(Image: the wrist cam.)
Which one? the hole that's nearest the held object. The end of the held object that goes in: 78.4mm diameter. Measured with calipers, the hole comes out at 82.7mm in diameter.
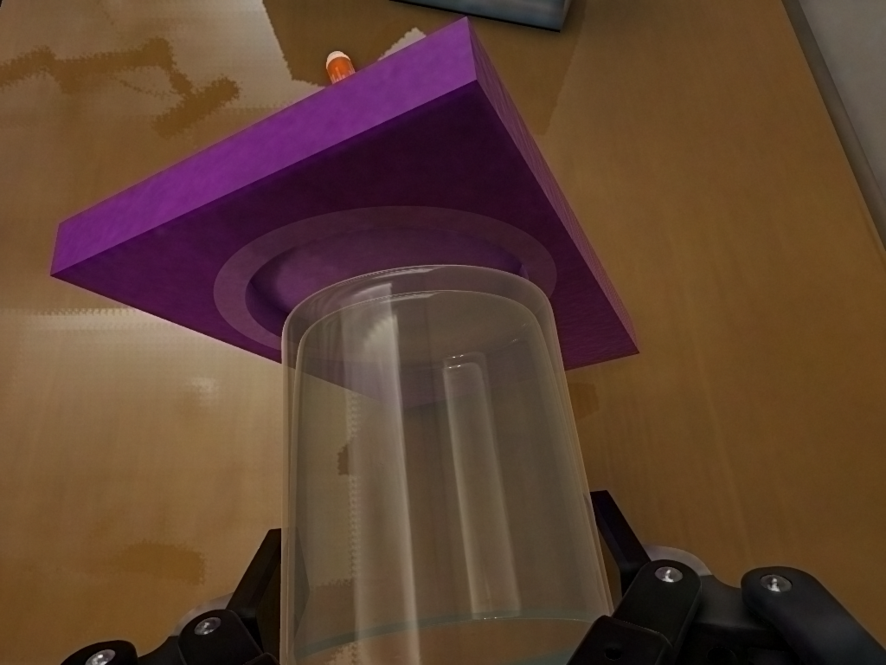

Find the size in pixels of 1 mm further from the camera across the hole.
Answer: 1.5
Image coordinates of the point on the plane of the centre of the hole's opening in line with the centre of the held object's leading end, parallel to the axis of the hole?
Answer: (416, 302)
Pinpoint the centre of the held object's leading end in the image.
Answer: (417, 316)
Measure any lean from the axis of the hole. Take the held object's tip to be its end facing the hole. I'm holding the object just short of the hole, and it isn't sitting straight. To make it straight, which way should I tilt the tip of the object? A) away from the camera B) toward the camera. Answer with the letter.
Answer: A
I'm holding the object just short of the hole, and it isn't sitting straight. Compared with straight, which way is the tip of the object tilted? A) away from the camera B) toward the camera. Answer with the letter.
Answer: B
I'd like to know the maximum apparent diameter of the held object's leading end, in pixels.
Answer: 253
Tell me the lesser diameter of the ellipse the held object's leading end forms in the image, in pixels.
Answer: 92
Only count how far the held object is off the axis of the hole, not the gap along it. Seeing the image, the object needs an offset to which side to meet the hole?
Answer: The left
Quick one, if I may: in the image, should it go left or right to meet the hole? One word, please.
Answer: left
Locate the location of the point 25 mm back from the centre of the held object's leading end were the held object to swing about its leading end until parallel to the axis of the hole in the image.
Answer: (424, 396)
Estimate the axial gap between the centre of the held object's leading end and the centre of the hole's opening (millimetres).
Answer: 5
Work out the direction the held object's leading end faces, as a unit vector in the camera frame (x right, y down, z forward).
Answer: [-0.11, -0.94, 0.33]
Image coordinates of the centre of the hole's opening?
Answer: (391, 304)
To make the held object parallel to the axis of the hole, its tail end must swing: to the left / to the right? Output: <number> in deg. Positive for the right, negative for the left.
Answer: -0.7
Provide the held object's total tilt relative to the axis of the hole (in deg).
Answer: 3.5
